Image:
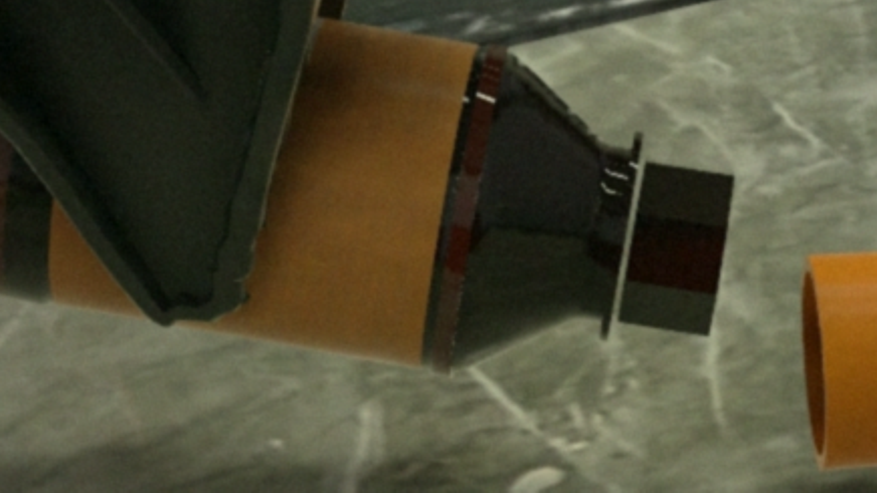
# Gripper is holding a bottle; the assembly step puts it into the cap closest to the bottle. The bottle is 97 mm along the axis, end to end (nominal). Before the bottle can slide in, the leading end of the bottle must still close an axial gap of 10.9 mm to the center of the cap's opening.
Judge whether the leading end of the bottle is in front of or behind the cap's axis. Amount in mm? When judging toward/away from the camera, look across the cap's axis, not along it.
Hard to tell from this view: probably between 5 mm in front and 7 mm behind. I'd look again from closer, or from another side.
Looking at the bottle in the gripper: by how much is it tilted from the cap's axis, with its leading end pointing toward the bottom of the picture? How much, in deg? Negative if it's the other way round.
14
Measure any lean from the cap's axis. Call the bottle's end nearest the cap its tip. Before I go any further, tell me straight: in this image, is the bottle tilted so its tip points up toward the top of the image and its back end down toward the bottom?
No
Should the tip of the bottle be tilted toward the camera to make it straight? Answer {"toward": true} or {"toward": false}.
{"toward": false}
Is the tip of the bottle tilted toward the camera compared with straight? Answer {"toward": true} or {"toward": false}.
{"toward": true}
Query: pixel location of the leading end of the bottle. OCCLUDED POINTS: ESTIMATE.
(722, 253)
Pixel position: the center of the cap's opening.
(813, 362)
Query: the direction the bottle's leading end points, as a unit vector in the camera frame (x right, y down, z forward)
[0.98, 0.17, -0.02]
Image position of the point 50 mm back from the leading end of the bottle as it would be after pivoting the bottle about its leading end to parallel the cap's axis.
(343, 276)
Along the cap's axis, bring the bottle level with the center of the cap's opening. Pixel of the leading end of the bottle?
(804, 248)
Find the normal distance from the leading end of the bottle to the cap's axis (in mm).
15 mm
